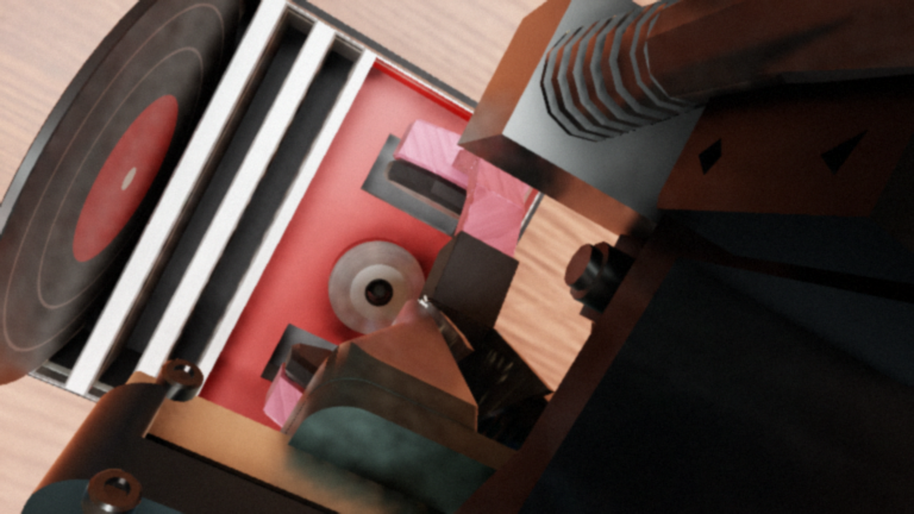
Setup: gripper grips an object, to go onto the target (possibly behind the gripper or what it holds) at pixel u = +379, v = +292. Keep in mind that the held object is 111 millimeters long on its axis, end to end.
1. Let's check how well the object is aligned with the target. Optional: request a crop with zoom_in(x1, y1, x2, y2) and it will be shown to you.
zoom_in(130, 80, 560, 510)
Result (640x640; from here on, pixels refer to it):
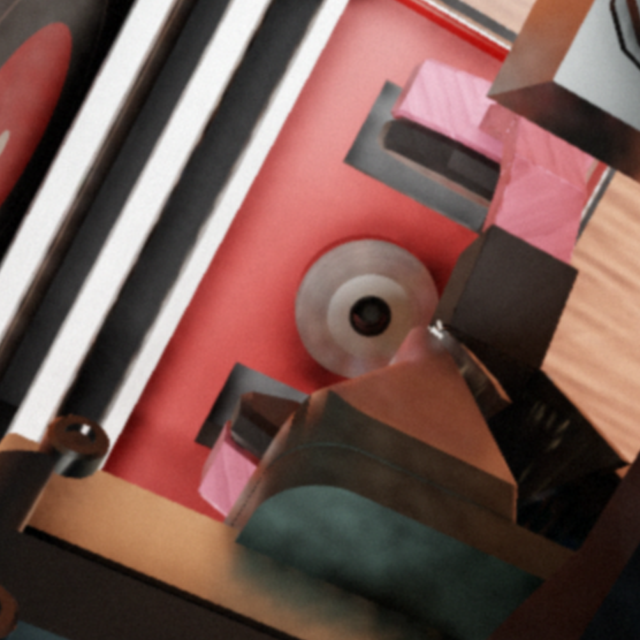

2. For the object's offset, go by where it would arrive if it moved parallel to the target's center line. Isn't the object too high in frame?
Yes

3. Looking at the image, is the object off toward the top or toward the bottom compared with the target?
It's off toward the top of the image.

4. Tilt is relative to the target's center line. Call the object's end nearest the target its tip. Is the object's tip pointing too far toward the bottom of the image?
Yes

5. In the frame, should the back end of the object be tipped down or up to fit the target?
down

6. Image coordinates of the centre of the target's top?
[370, 316]

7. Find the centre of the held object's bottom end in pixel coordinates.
[386, 300]

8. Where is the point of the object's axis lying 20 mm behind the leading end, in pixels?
[395, 312]

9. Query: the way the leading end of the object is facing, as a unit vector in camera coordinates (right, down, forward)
[-0.20, -0.10, 0.97]

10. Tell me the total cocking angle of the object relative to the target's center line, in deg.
4.4
